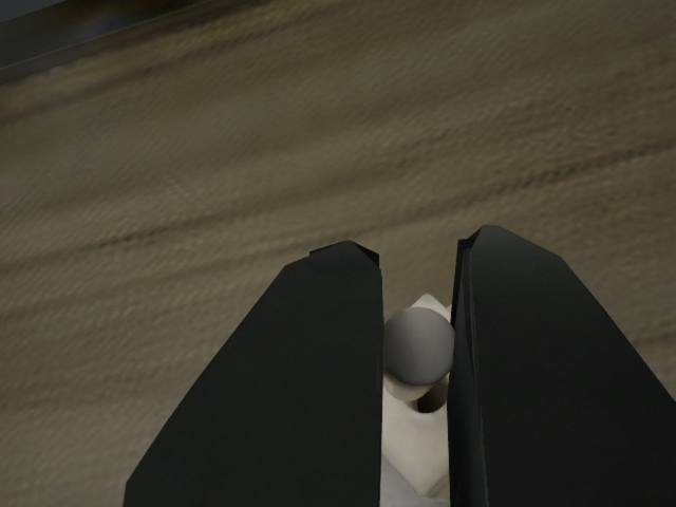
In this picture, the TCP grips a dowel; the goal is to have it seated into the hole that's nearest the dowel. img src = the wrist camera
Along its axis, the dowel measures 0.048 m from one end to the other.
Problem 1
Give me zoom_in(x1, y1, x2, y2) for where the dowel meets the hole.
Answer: zoom_in(300, 260, 470, 430)
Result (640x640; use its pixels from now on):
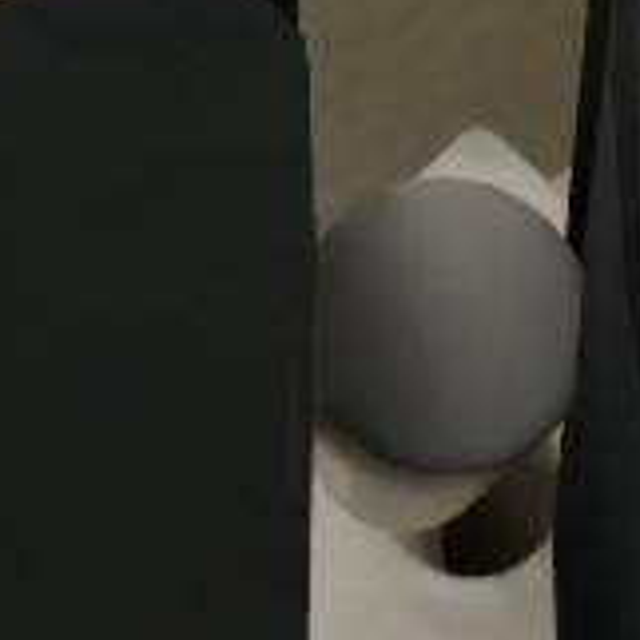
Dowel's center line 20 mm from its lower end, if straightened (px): (315, 337)
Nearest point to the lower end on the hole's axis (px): (444, 453)
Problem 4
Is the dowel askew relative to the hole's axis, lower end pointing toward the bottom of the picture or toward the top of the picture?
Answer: Up
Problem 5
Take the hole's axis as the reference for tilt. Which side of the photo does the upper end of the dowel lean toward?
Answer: The right.
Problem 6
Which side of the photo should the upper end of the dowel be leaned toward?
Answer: The left.
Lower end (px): (401, 437)
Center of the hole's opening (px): (470, 485)
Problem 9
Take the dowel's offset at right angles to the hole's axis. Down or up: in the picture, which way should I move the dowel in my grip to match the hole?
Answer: down
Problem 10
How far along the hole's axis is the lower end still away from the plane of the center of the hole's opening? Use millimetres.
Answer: Hard to tell from nearly end-on: about 1 to 15 mm. A look from the side would settle it.
